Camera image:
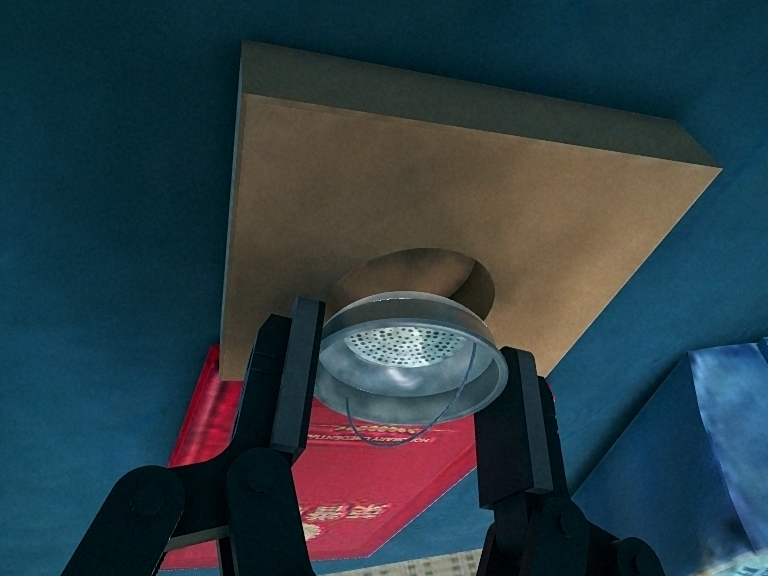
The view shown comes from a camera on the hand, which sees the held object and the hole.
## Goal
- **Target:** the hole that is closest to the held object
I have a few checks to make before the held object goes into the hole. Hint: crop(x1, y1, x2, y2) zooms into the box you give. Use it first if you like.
crop(170, 120, 540, 490)
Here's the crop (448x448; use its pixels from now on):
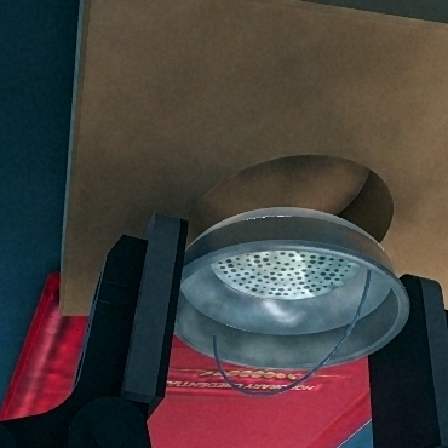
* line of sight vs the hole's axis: 53°

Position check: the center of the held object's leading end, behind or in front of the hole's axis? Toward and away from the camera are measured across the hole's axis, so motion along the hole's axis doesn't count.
in front
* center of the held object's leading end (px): (284, 258)
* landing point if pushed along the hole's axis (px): (275, 221)
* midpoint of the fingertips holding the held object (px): (286, 282)
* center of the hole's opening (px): (288, 233)
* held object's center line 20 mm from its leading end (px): (284, 338)
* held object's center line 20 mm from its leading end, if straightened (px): (303, 335)
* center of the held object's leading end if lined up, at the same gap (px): (297, 269)

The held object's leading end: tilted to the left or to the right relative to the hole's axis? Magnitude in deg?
11° right

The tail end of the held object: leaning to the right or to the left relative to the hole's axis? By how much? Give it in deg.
11° left
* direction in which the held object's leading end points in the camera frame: [0.02, -0.77, 0.64]
